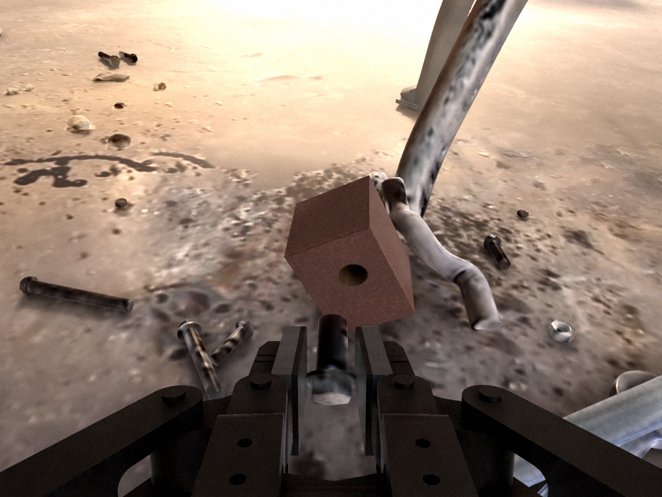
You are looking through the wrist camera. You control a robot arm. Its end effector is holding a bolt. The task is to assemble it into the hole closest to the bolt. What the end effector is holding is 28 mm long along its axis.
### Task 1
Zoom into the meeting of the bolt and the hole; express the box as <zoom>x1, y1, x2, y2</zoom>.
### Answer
<zoom>240, 200, 490, 450</zoom>
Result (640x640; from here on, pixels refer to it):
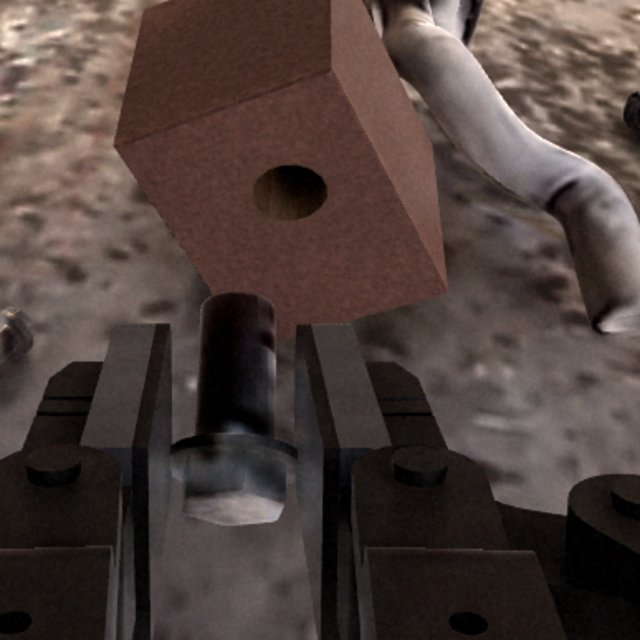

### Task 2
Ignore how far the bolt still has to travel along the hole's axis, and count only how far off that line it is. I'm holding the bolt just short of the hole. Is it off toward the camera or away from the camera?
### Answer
It's off toward the camera.

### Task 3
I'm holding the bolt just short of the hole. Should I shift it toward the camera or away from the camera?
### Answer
I should shift it away from the camera.

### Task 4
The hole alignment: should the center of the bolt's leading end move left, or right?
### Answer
right

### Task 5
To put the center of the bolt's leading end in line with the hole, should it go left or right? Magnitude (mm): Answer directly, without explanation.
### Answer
6.4 mm right

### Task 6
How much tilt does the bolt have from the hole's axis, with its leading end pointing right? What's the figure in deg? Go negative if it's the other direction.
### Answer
-1

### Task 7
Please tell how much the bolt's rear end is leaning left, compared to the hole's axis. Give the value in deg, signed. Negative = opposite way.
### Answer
-1

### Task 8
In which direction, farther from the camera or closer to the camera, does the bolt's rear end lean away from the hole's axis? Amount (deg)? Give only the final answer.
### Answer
17° farther
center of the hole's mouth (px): (289, 193)
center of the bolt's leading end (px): (238, 308)
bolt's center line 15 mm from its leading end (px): (233, 412)
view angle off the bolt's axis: 62°
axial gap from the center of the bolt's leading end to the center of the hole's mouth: 27.3 mm
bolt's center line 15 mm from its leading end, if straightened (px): (231, 393)
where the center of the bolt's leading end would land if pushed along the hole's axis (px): (248, 180)
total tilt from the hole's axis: 17°
